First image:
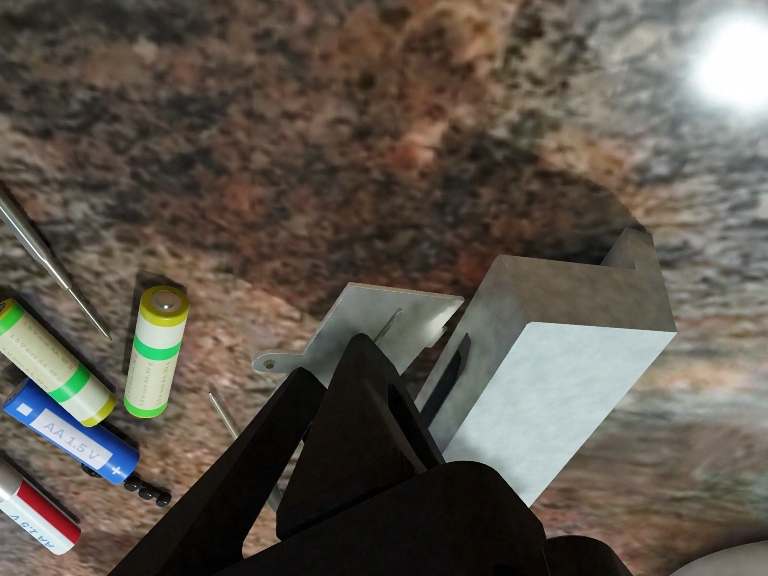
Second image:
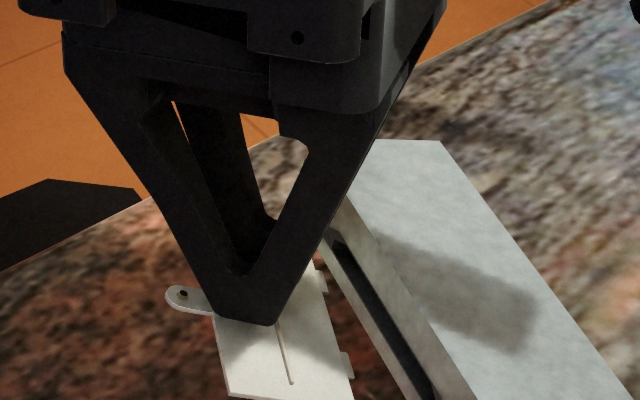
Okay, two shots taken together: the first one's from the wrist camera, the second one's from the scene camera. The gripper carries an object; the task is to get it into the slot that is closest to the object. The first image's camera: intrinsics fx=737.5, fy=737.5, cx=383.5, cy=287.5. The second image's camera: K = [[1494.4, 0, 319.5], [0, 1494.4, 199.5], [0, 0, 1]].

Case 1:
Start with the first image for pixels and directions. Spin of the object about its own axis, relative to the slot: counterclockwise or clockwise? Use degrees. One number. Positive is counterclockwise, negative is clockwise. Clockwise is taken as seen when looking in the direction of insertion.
-4
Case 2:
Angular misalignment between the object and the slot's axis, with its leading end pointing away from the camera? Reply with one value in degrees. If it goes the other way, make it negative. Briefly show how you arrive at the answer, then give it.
If it were straight, the object would be seen about 65° from end-on
It's seen about 55° from end-on
Its tail end leans 65 - 55 = 10° closer to the camera, so its leading end points farther from the camera
Final answer: 10
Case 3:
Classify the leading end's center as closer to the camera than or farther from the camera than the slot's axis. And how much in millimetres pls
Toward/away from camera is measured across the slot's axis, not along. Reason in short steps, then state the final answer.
The first image: leading end at (410, 370), slot at (417, 431)
The second image: leading end at (337, 323), slot at (382, 319)
Let g be the gap along the axis, d the offset away from the first image's camera, and s the offset downward in the first image
s ≈ -15.9 mm
In the first image it looks 1.6 mm out along the axis: 0.9 g + 0.43 d + 0.02 s = 1.6
In the second image it looks 0.6 mm across the axis (down is positive): 0.98 d - 0.18 s = 0.6
Solving: g = 3.2 mm, d = -2.3 mm
Final answer: closer, 2.3 mm
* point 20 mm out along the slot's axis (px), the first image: (345, 431)
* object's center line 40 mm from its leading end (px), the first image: (269, 361)
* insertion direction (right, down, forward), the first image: [0.92, 0.08, 0.38]
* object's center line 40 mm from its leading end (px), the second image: (181, 297)
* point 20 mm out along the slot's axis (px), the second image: (305, 321)
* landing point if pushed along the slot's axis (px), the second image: (349, 322)
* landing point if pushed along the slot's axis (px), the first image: (422, 370)
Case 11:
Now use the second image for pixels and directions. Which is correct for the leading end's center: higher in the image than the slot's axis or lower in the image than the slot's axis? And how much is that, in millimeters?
lower, 0.6 mm
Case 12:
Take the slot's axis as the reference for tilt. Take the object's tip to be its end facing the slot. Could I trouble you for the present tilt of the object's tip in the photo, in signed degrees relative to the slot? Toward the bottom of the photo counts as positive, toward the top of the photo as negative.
+10°
